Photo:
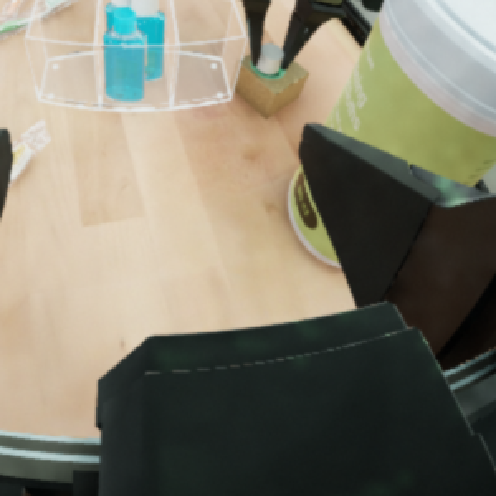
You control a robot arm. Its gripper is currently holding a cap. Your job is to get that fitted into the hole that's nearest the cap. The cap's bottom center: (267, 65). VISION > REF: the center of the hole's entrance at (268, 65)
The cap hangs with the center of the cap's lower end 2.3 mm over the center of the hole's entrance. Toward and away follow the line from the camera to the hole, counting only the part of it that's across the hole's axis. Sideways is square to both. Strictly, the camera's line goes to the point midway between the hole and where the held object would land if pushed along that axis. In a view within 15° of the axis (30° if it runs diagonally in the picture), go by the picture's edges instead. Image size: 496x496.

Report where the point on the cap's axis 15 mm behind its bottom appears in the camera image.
(271, 53)
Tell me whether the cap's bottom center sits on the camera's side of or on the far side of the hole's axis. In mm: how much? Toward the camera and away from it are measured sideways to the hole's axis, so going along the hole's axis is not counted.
Hard to tell from this view: probably between 6.0 mm to the camera's side and 4.0 mm to the far side. A closer look or another angle would help.
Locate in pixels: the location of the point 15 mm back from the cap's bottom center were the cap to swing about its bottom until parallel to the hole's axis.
(270, 53)
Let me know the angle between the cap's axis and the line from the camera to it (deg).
48.9°
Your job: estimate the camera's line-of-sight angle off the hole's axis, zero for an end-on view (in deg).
49.2°
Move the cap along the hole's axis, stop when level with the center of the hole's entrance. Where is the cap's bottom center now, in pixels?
(266, 67)
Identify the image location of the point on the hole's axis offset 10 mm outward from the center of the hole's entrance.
(270, 58)
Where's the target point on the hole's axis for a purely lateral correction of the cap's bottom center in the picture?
(268, 64)
